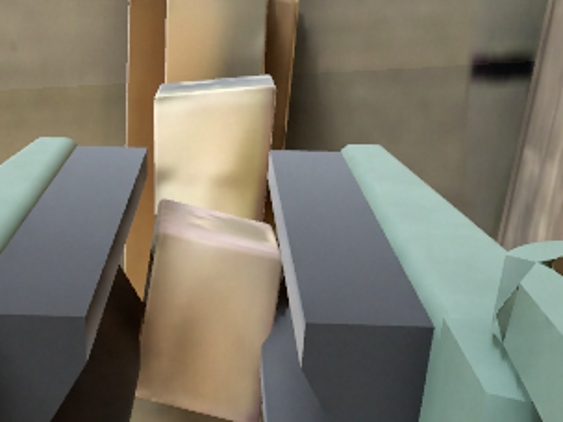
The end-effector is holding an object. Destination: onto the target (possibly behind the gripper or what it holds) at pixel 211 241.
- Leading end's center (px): [208, 294]
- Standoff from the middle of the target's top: 42.6 mm
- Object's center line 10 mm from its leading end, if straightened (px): [206, 324]
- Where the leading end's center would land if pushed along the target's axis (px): [213, 207]
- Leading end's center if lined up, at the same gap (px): [205, 338]
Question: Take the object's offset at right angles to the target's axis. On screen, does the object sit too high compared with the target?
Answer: Yes
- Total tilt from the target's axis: 0°
